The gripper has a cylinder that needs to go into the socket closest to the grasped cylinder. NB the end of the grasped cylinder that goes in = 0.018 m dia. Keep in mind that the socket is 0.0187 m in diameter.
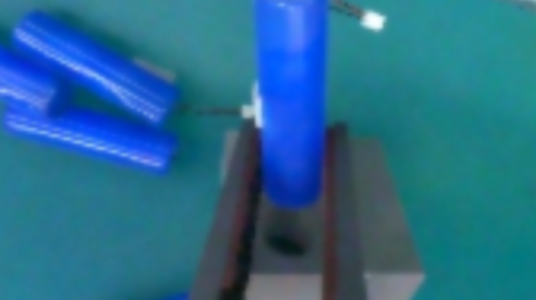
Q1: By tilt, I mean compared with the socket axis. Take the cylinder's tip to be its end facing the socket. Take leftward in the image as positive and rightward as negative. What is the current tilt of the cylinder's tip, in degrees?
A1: -12°
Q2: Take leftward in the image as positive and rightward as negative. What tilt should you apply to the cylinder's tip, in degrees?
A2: 12°
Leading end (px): (293,188)
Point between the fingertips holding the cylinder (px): (294,148)
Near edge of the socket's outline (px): (282,254)
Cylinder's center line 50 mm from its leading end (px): (292,46)
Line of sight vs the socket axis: 36°
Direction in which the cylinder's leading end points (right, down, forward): [0.01, 0.87, 0.50]
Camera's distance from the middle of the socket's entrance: 17.2 cm
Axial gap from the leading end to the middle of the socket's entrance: 17.7 mm
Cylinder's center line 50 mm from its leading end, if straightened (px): (331,59)
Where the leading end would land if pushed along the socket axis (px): (283,223)
